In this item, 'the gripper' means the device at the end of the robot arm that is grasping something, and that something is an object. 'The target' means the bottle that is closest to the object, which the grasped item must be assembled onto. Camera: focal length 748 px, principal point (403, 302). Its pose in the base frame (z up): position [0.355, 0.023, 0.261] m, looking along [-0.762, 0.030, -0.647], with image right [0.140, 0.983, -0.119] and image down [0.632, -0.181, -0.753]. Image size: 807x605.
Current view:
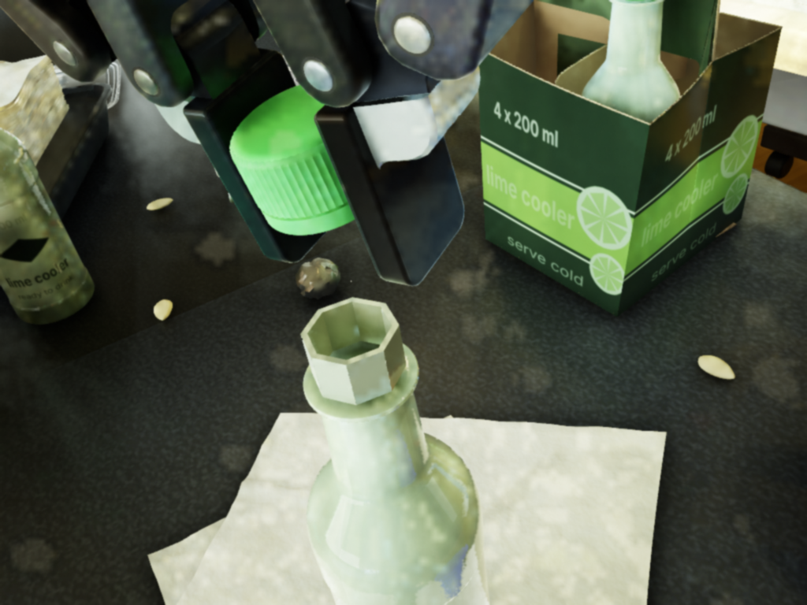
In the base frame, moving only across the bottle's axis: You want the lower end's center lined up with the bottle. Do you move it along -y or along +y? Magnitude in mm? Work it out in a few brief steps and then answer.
Move right ≈ -2.4 mm, along [-0.05, 1.00, 0.00]
Move to the far side ≈ -1.1 mm, along [-1.00, -0.05, 0.00]
y: -2.4 × 1.0 + -1.1 × -0.05 = -2.3 mm
Answer: -y, 2.3 mm
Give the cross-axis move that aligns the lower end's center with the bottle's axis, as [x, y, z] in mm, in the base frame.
[1.3, -2.4, 0.0]
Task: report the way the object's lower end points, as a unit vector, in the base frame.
[-0.01, 0.20, -0.98]
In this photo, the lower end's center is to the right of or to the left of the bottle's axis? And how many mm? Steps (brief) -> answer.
Lower end at (330, 188), bottle at (348, 329)
Gap along the axis ≈ 33.8 mm
Pushed straight on, it lands at (359, 323)
Its miss has a component of 11.4 px right
Scale that way ≈ 4.7 px/mm
Offset = 11.4 / 4.7 = 2.4 mm
Answer: Right, 2.4 mm
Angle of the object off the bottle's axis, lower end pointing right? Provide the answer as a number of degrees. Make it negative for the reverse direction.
+12
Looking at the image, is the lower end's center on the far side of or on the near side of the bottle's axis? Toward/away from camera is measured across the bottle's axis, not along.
Far side
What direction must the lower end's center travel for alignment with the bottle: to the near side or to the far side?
Near side
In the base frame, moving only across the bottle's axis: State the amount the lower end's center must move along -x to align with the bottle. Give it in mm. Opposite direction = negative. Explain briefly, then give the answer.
Move right ≈ -2.4 mm, along [-0.05, 1.00, 0.00]
Move to the far side ≈ -1.1 mm, along [-1.00, -0.05, 0.00]
x: -2.4 × -0.05 + -1.1 × -1.0 = 1.2 mm
Answer: -1.2
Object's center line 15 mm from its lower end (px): (297, 119)
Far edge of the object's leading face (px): (322, 155)
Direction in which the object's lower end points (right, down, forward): [0.31, 0.69, 0.65]
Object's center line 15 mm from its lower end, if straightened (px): (314, 114)
